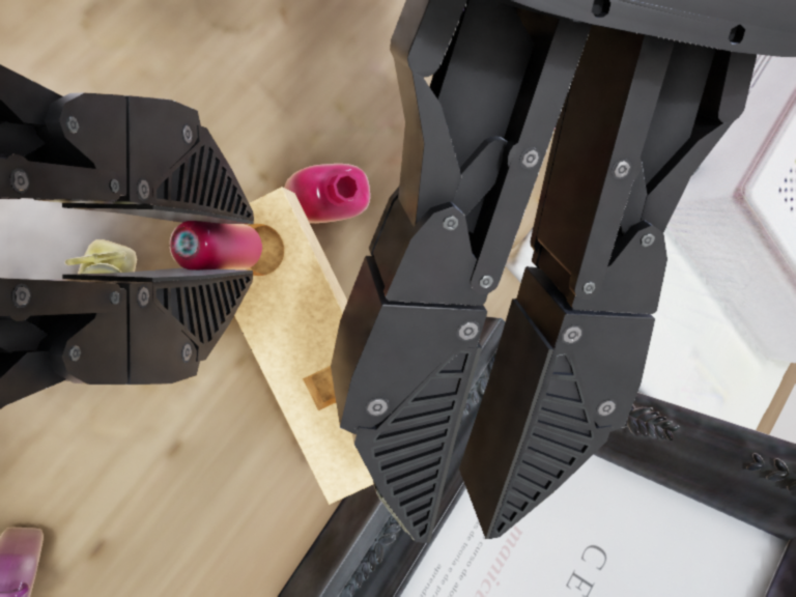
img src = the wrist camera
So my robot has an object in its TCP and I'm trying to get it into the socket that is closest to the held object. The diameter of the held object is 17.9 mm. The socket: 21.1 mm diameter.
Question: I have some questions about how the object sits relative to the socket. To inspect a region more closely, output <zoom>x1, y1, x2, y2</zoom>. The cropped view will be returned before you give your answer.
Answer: <zoom>180, 190, 350, 360</zoom>
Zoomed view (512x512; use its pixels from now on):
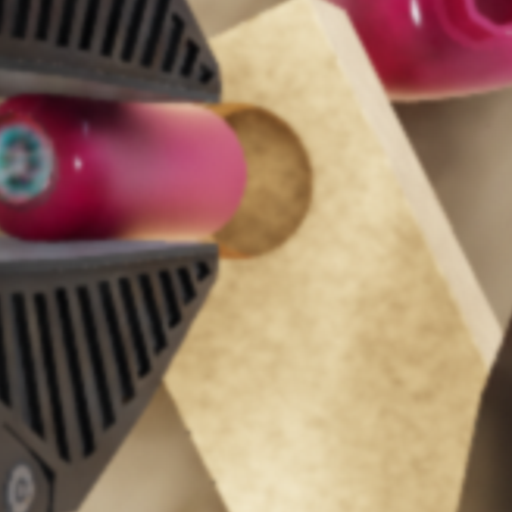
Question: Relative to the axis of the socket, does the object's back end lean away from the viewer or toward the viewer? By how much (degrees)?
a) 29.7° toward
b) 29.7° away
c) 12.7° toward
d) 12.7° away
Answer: d
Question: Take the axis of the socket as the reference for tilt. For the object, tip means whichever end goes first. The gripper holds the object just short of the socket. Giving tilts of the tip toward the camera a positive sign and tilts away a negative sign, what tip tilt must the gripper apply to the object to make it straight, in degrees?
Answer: -12.7°
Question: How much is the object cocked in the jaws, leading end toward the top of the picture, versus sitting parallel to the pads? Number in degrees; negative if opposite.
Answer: 0.1
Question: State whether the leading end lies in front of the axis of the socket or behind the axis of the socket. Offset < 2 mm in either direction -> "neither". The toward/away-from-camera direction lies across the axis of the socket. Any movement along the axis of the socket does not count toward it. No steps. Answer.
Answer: behind
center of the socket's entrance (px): [235, 181]
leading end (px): [186, 172]
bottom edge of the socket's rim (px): [234, 260]
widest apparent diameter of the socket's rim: 159 px
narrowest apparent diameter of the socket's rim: 154 px
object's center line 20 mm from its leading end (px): [102, 169]
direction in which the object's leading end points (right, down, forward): [0.25, -0.07, 0.97]
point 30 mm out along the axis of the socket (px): [165, 179]
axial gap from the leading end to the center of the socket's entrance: 5.4 mm
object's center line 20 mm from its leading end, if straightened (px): [136, 170]
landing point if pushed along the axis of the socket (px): [198, 172]
